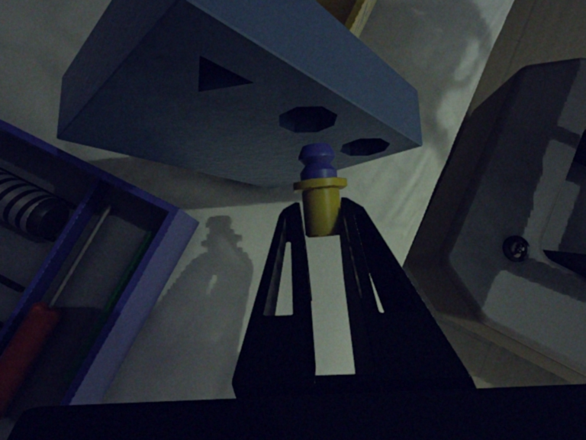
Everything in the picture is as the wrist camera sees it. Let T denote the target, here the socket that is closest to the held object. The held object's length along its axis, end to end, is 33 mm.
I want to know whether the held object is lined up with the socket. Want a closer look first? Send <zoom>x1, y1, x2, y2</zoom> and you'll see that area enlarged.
<zoom>190, 90, 400, 300</zoom>
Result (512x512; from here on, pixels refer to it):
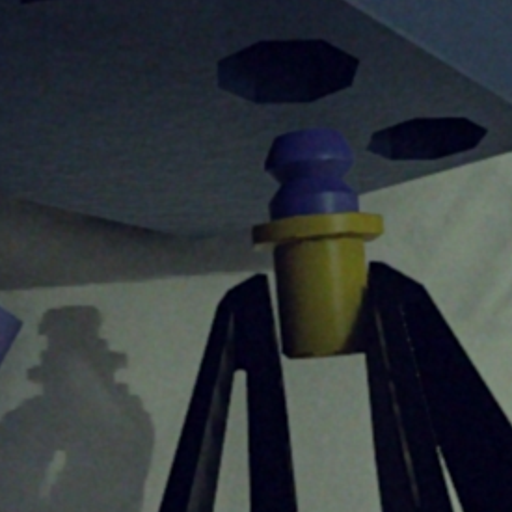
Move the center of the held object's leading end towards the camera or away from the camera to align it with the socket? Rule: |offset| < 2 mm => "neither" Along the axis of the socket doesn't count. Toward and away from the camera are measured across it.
Towards
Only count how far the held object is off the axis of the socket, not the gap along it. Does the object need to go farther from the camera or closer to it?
Closer to the camera, by 6 mm.
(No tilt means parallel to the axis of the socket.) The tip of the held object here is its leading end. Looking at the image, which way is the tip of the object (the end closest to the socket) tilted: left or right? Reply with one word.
left
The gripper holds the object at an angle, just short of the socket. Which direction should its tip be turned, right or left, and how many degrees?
Right, 3.0 degrees
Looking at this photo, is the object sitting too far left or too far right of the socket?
It's sitting too far right.
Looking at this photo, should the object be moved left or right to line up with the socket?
It should be moved left.
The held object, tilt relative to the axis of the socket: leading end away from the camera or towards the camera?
Towards
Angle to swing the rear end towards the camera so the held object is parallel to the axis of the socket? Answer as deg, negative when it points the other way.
8.2
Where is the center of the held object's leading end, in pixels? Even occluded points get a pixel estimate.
[307, 137]
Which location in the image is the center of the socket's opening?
[286, 74]
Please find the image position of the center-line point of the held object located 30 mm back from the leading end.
[325, 336]
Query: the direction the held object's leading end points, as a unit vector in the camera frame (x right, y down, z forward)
[-0.09, -1.00, 0.03]
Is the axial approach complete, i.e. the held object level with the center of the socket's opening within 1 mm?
No
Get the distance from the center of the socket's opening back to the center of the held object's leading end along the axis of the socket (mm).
7 mm
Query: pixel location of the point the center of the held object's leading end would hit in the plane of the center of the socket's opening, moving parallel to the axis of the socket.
[305, 92]
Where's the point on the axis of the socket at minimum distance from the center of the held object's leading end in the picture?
[288, 121]
